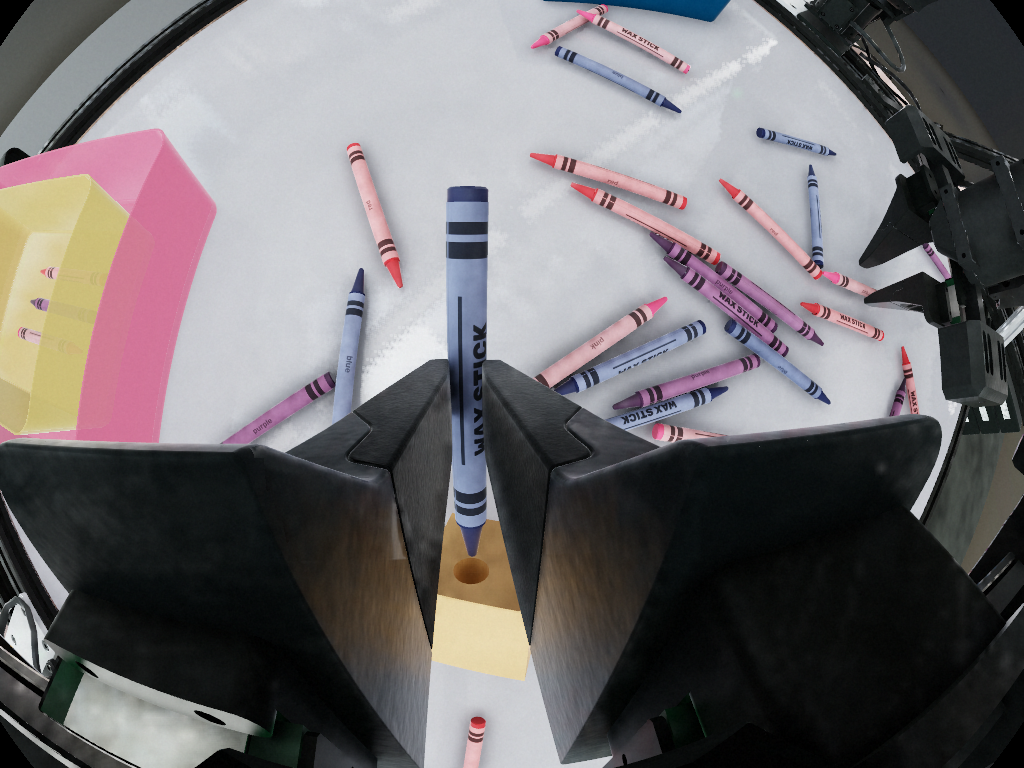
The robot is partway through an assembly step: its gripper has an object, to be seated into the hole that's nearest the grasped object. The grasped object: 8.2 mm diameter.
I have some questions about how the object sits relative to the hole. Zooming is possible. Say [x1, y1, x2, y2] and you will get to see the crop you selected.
[410, 470, 570, 630]
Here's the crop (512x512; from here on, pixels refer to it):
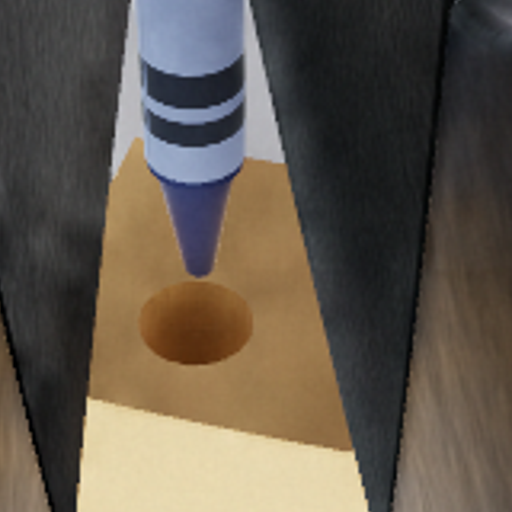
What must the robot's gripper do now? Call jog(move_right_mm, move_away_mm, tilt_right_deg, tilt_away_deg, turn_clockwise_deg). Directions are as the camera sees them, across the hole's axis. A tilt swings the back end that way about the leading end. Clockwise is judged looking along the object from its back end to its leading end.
jog(-0.6, -2.4, 0, 0, 0)
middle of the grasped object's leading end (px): (200, 270)
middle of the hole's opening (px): (195, 322)
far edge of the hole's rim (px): (194, 280)
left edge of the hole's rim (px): (137, 323)
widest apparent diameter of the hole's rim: 115 px
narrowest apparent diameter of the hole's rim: 83 px
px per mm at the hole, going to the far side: 8.3
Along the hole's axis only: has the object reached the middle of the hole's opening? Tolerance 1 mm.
no
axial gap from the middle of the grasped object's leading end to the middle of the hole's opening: 4.3 mm
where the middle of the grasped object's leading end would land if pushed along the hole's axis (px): (201, 302)
